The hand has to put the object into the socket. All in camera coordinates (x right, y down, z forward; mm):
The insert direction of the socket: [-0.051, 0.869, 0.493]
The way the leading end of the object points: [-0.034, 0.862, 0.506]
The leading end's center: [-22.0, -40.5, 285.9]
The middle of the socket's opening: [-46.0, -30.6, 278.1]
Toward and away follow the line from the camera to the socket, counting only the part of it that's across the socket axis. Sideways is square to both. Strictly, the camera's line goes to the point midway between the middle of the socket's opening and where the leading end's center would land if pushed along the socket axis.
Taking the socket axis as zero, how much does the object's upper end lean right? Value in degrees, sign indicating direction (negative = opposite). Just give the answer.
-1

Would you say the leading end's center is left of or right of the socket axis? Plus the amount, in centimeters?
Right, 2.49 cm

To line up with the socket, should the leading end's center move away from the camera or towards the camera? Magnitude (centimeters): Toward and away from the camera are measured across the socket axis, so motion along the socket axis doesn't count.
Towards, 0.91 cm

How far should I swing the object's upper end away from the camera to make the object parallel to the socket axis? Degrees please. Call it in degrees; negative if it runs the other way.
+1
